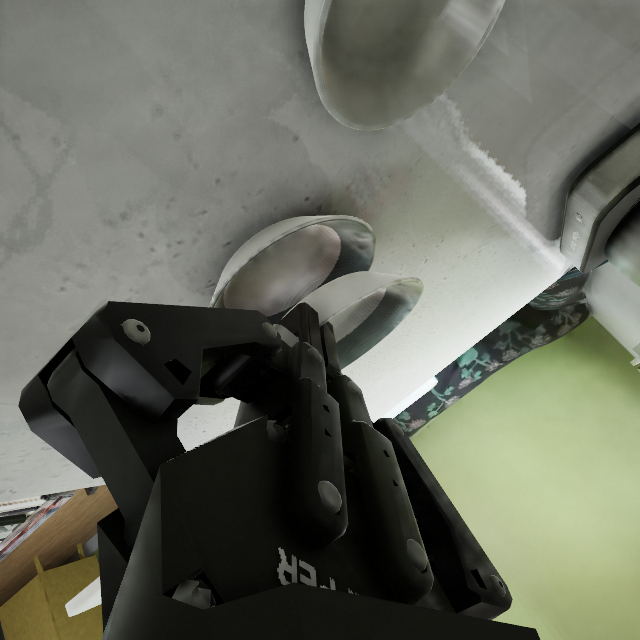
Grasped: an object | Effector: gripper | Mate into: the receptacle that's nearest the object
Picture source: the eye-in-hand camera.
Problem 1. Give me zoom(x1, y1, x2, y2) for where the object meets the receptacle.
zoom(130, 190, 410, 470)
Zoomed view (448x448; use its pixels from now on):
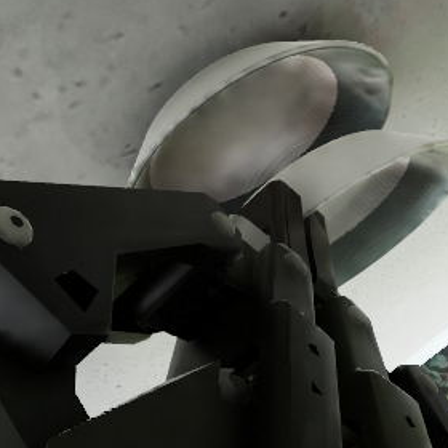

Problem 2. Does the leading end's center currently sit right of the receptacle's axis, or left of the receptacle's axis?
right

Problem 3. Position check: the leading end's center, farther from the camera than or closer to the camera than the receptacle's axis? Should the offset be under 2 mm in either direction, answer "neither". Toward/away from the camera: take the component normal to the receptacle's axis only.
farther

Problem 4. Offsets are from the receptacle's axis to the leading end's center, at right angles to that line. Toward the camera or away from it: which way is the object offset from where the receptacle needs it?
Away

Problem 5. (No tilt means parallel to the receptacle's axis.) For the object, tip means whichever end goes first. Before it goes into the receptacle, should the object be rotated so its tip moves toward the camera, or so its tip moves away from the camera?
It should be rotated so its tip moves away from the camera.

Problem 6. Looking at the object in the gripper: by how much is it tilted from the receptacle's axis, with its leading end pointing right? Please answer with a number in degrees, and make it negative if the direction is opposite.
0

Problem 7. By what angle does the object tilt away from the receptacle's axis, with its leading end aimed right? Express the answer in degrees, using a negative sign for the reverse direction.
0
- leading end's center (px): [303, 193]
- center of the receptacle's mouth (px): [266, 162]
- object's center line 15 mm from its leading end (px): [332, 233]
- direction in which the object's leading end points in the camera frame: [-0.55, -0.78, 0.30]
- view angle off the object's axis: 71°
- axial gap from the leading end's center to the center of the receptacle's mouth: 11.8 mm
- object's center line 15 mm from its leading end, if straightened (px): [331, 232]
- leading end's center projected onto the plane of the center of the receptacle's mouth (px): [282, 163]
